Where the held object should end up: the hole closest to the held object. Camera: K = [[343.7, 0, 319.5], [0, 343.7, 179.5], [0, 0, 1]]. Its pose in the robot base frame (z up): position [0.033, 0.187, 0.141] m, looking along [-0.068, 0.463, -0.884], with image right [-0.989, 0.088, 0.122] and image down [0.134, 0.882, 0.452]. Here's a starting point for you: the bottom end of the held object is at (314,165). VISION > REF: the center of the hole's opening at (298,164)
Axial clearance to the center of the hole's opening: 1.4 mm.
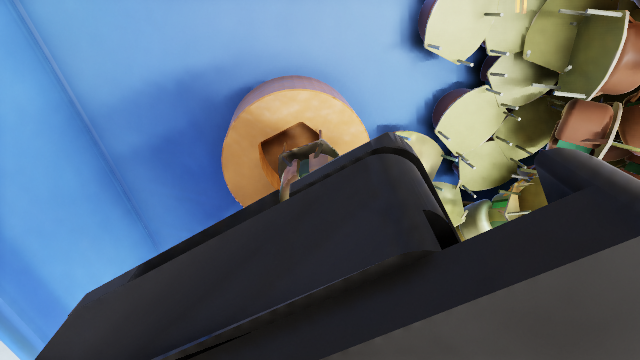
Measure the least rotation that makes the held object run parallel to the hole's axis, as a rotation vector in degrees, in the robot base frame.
[2, -6, 0]
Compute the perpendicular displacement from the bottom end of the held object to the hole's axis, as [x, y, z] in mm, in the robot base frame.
[7.0, -0.5, 0.0]
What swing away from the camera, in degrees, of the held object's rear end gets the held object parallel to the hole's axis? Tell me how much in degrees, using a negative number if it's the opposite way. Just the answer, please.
-2
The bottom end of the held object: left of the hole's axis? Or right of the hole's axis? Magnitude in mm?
7 mm right
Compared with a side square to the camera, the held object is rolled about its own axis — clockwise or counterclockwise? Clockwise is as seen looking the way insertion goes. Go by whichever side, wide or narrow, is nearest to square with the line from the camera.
counterclockwise
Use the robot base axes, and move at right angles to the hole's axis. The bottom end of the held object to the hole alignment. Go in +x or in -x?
+x
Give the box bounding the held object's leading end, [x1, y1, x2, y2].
[283, 129, 343, 197]
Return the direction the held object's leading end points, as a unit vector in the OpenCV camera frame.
[-0.02, -0.50, 0.87]
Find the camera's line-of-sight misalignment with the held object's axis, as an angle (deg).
27
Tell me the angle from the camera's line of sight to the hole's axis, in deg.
25
